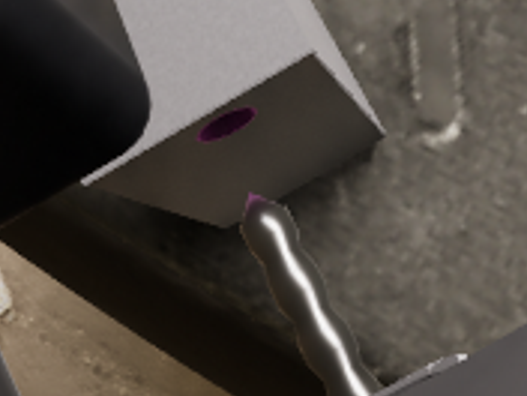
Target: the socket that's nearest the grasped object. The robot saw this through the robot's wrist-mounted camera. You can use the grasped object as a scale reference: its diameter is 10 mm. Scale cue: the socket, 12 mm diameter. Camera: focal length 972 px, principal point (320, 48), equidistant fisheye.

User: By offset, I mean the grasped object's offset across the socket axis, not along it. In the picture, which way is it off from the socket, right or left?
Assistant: left

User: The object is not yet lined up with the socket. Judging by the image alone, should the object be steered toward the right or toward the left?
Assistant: Toward the right

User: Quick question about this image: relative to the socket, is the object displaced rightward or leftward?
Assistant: It's displaced leftward.
